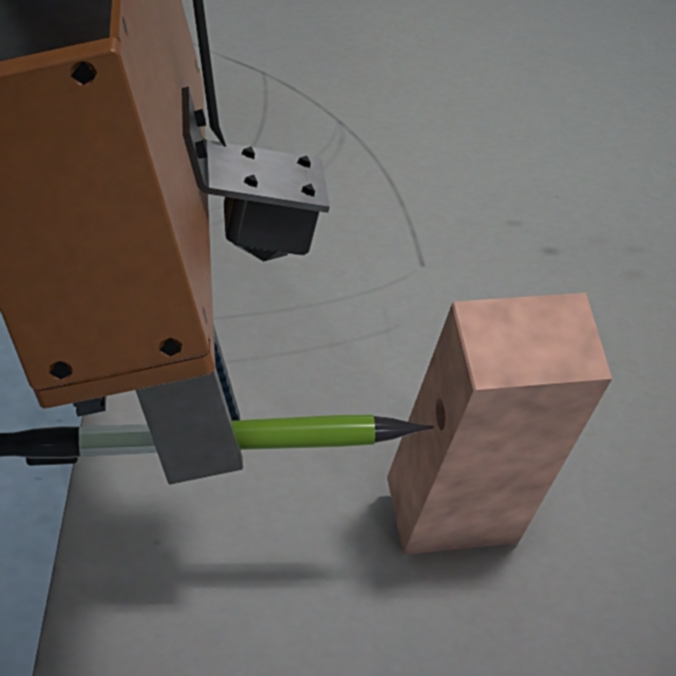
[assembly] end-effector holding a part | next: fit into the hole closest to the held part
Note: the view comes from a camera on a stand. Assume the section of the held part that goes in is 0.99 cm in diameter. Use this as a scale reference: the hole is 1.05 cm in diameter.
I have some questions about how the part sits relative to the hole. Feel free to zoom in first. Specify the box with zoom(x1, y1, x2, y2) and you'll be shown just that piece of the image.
zoom(330, 350, 500, 520)
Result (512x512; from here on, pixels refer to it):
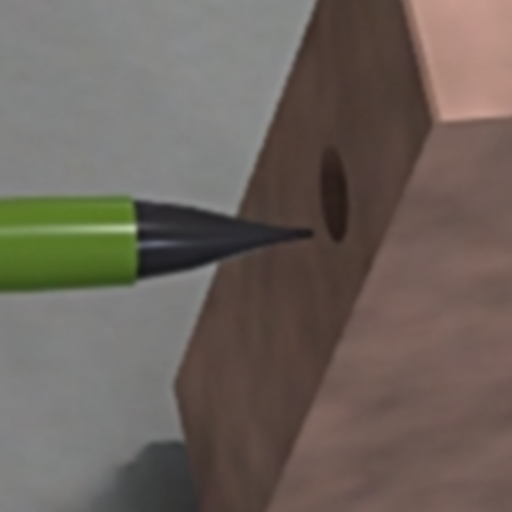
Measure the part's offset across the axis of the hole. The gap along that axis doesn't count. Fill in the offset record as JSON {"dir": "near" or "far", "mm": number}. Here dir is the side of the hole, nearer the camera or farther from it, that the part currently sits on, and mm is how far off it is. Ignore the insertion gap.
{"dir": "near", "mm": 6.2}
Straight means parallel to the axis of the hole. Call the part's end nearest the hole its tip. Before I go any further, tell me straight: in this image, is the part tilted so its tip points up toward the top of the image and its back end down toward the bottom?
No
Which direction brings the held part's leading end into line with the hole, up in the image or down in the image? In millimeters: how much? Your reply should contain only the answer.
3.9 mm up
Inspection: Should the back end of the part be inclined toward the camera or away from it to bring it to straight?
The back end should be inclined 7° toward the camera.
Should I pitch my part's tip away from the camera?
Yes.
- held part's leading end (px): (312, 233)
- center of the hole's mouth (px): (333, 194)
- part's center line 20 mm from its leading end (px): (122, 241)
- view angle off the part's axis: 82°
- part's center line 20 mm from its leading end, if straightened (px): (127, 249)
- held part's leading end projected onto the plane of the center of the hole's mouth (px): (353, 229)
